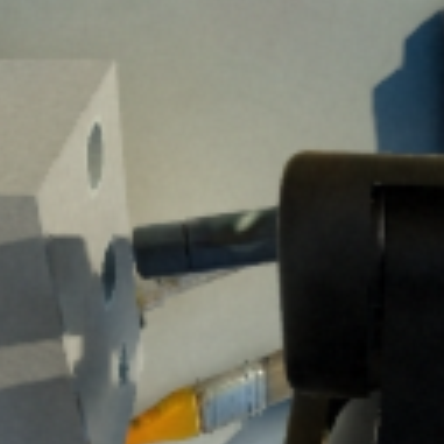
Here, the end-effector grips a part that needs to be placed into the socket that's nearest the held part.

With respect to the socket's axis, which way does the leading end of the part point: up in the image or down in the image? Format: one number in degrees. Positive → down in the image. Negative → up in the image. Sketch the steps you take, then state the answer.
Leading end at (134, 253)
30 mm back along its center line: (272, 234)
If it were straight, that would be at (274, 259)
The difference has a component of 25.2 px up in the image
At about 4.7 px/mm, that's 25.2 / 4.7 = 5.4 mm
Its tail end leans asin(5.4 / 30) = 10° that way, so its leading end points down in the image
=> 10
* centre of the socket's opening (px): (109, 272)
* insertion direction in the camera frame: [-1.00, -0.04, -0.07]
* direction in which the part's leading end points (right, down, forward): [-0.98, 0.13, -0.17]
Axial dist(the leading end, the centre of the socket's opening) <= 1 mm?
no
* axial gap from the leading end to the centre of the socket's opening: 5.9 mm
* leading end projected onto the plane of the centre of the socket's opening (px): (107, 252)
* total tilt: 11°
